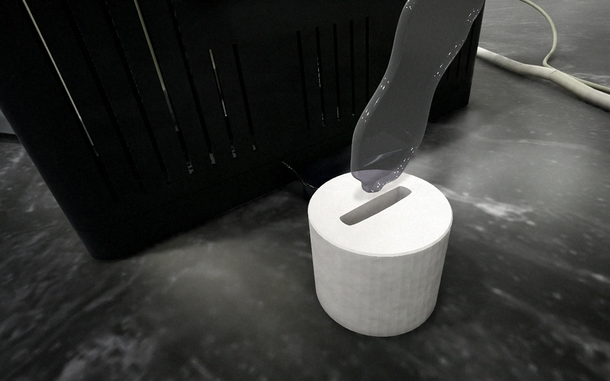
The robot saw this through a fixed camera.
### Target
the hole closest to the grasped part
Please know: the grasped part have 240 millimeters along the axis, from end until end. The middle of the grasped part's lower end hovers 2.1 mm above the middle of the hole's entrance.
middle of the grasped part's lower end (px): [369, 191]
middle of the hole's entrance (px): [377, 204]
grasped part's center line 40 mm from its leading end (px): [427, 56]
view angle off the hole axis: 54 degrees
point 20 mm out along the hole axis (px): [380, 143]
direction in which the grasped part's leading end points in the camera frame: [-0.29, 0.86, 0.41]
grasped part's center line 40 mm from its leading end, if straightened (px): [372, 53]
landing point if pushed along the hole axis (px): [369, 197]
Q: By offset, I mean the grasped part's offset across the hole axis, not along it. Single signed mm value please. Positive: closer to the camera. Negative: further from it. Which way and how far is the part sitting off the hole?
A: -3.6
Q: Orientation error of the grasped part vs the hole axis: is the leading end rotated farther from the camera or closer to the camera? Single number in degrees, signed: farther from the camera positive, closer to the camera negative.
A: -13
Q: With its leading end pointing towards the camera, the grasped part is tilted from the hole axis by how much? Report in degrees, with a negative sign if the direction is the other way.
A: 13
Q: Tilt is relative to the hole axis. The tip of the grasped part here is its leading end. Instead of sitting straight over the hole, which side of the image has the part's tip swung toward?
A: Left
